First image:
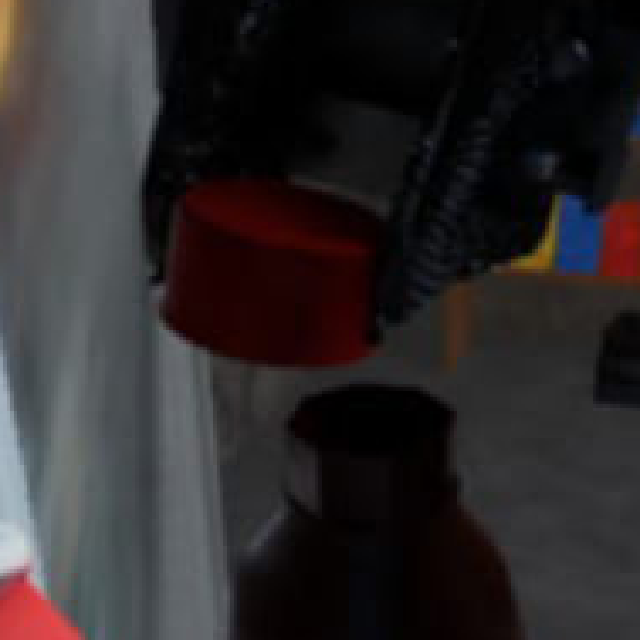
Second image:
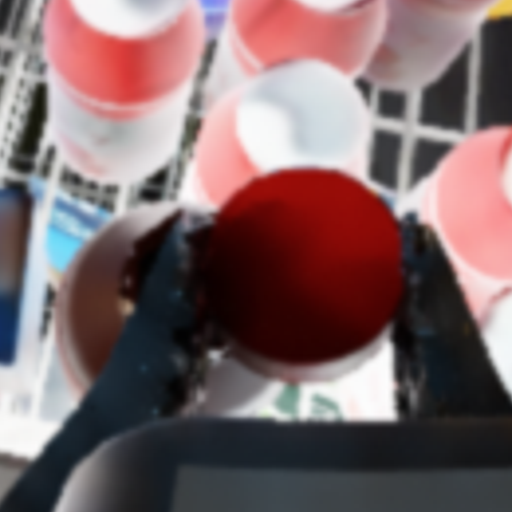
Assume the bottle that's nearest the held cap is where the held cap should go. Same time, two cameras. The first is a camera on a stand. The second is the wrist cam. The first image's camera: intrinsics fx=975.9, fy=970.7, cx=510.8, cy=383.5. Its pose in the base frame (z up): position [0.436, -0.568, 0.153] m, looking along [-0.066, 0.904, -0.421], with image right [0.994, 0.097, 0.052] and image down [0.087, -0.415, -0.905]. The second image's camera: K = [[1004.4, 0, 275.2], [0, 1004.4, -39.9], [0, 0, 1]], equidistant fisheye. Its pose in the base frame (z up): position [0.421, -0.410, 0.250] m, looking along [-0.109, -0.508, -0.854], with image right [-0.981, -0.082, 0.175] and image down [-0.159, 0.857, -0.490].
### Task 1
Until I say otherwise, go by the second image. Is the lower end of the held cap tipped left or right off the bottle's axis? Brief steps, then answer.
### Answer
Lower end at (303, 284)
10 mm back along its center line: (304, 271)
If it were straight, that would be at (317, 271)
The difference has a component of 12.8 px left
At about 6.88 px/mm, that's 12.8 / 6.88 = 1.9 mm
Its back end leans asin(1.9 / 10) = 11° that way, so its lower end points right
=> Right

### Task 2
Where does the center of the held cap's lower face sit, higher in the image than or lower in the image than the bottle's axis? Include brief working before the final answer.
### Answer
Lower end at (303, 284), bottle at (199, 277)
Gap along the axis ≈ 13.5 mm
Pushed straight on, it lands at (287, 300)
Its miss has a component of 19.6 px down in the image
Scale that way ≈ 5.91 px/mm
Offset = 19.6 / 5.91 = 3.3 mm
=> Lower

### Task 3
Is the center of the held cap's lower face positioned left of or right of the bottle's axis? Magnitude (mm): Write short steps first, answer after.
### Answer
Lower end at (303, 284), bottle at (199, 277)
Gap along the axis ≈ 13.5 mm
Pushed straight on, it lands at (287, 300)
Its miss has a component of 87.4 px right
Scale that way ≈ 6.07 px/mm
Offset = 87.4 / 6.07 = 14.4 mm
=> Right, 14.4 mm

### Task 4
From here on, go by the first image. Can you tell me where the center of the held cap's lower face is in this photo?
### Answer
(272, 318)

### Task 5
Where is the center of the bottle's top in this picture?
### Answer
(372, 418)

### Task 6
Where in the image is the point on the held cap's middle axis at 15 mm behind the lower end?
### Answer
(287, 217)

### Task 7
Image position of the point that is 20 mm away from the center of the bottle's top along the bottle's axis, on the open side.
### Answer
(371, 288)

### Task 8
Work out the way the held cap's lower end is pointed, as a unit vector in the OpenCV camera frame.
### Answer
[-0.24, 0.88, 0.41]

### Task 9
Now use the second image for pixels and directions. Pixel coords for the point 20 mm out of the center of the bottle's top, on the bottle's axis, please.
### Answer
(214, 250)

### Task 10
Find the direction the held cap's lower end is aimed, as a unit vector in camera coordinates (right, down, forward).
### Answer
[0.01, 0.50, 0.87]

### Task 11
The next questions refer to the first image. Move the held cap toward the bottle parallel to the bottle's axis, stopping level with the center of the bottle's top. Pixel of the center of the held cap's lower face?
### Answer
(277, 403)

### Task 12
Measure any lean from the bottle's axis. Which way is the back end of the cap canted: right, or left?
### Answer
It's canted right.

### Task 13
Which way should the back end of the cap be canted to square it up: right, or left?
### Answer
It should be canted left.
